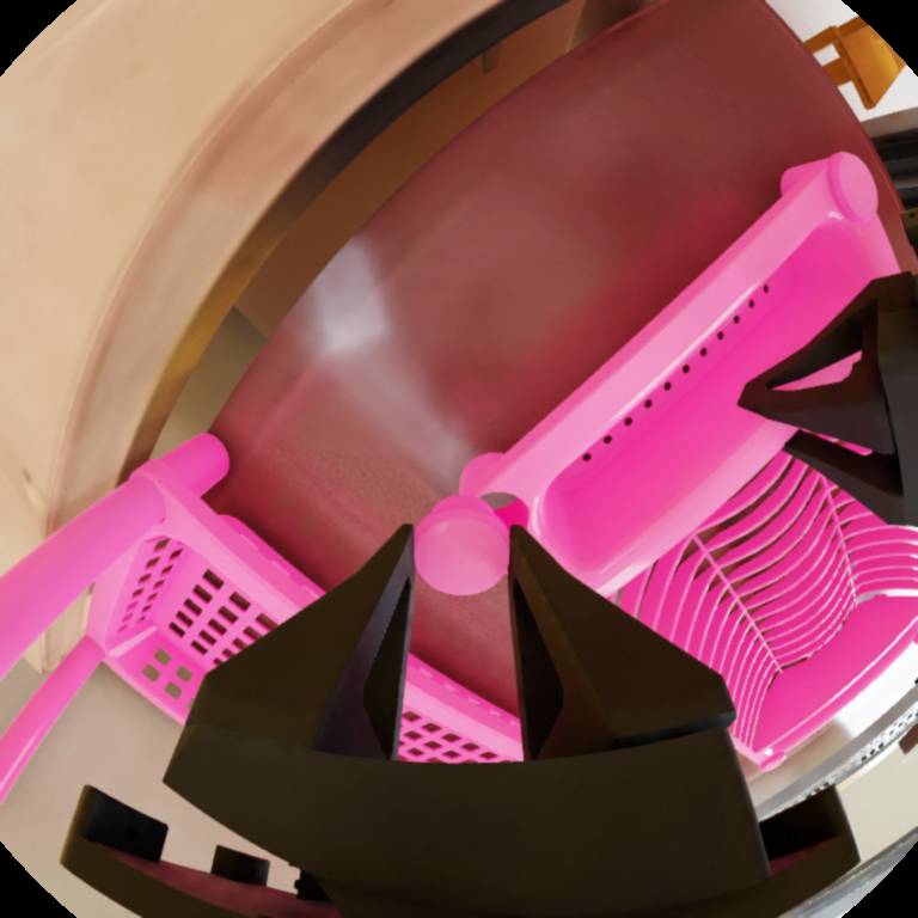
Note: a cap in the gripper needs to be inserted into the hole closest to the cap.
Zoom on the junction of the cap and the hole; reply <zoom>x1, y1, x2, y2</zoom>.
<zoom>340, 400, 590, 650</zoom>
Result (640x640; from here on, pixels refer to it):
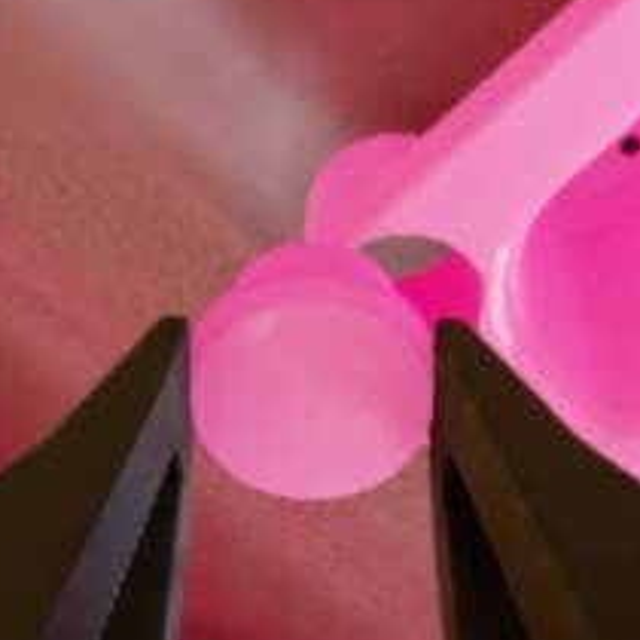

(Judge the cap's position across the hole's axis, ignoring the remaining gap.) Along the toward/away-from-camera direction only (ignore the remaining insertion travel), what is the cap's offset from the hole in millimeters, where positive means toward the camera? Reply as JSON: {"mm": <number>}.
{"mm": 4}

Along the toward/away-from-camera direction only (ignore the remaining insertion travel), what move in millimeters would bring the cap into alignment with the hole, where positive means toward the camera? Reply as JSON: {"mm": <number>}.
{"mm": -4}

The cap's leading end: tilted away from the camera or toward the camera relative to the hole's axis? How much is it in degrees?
Away, 1°

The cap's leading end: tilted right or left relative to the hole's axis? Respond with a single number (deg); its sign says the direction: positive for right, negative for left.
-1

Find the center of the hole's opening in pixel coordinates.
[403, 313]

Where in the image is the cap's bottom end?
[314, 317]

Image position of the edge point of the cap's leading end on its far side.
[317, 389]

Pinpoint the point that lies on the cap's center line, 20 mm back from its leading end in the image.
[311, 407]

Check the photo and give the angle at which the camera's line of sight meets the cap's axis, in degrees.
30°

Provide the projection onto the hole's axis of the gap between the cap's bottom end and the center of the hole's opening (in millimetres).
7 mm

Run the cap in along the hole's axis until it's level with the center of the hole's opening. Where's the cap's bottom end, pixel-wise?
[315, 291]

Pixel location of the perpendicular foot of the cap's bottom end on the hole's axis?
[405, 340]
